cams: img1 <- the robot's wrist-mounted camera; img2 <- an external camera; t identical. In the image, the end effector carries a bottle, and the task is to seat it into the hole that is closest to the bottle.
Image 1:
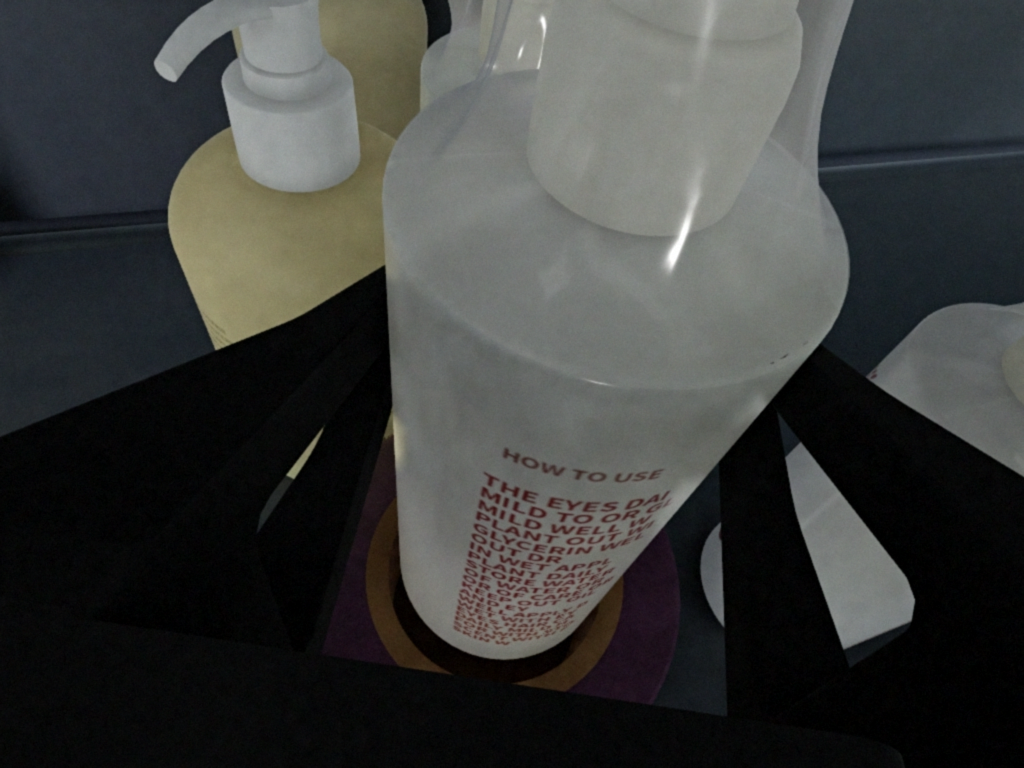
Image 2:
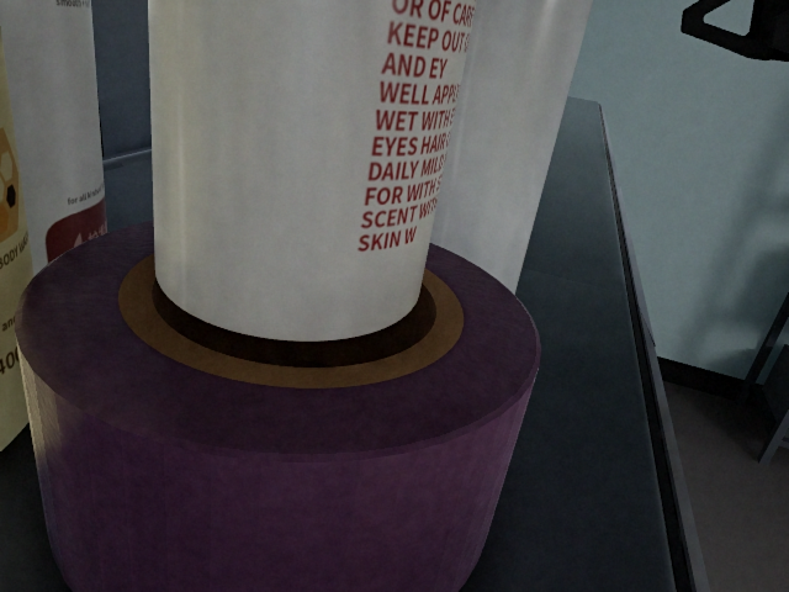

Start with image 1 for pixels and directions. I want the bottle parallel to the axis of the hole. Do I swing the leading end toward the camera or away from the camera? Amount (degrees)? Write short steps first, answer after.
Leading end at (501, 554)
50 mm back along its center line: (526, 479)
If it were straight, that would be at (525, 478)
The difference has a component of 1.4 px toward the camera
At about 3.87 px/mm, that's 1.4 / 3.87 = 0.4 mm
Its top leans asin(0.4 / 50) = 0° that way
=> 0°
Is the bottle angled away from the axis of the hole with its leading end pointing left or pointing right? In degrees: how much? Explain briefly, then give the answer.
Leading end at (501, 554)
50 mm back along its center line: (526, 479)
If it were straight, that would be at (525, 478)
The difference has a component of 1.4 px right
At about 4.34 px/mm, that's 1.4 / 4.34 = 0.3 mm
Its top leans asin(0.3 / 50) = 0° that way
=> 0°
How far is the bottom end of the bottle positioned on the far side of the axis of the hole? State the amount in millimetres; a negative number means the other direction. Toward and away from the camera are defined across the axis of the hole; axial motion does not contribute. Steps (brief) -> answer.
Image 1: leading end at (501, 554), hole at (497, 567)
Image 2: leading end at (292, 278), hole at (300, 290)
Let g be the gap along the axis, d the offset away from image 1's camera, and s the offset to the right in image 1
s ≈ 0.0 mm
In image 1 it looks 3.9 mm out along the axis: 0.34 g + 0.94 d = 3.9
In image 2 it looks 2.6 mm out along the axis: 0.9 g + 0.37 d + 0.25 s = 2.6
Solving: g = 1.4 mm, d = 3.6 mm
=> 3.6
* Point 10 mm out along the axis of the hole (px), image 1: (501, 555)
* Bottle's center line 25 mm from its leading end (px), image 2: (302, 172)
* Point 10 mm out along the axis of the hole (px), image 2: (304, 249)
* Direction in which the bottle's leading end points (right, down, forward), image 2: [-0.16, 0.89, 0.43]
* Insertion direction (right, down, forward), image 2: [-0.15, 0.89, 0.43]
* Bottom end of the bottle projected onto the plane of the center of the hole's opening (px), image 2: (292, 283)
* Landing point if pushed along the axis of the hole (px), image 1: (501, 555)
